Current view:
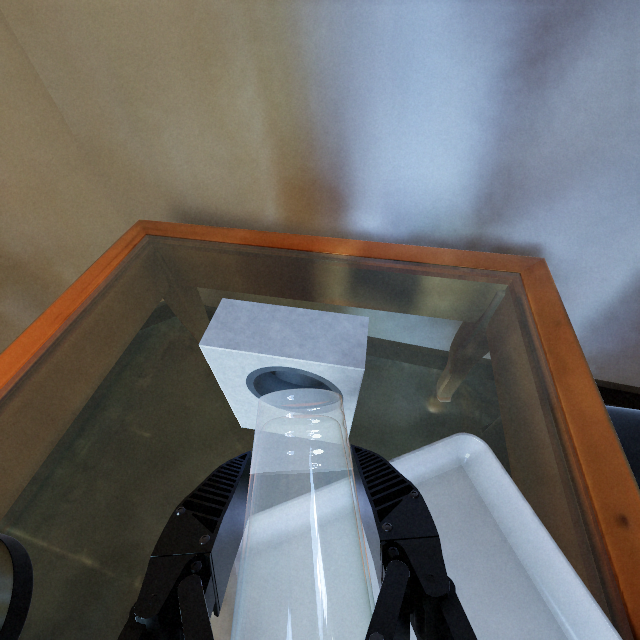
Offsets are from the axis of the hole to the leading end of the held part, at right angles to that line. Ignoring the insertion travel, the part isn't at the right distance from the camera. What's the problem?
It's too close to the camera.

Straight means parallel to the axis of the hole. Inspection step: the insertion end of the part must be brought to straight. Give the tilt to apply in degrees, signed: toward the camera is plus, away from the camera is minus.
-10°

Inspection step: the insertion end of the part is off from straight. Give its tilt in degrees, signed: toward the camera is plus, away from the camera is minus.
10°

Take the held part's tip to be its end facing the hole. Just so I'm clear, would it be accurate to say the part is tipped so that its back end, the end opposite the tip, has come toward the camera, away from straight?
No

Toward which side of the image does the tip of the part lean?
Left

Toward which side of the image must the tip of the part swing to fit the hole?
Right

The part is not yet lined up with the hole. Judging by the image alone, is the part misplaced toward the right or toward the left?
Toward the right

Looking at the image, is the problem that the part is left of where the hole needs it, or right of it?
It's right of it.

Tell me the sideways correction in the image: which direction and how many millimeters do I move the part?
Left, 5 mm
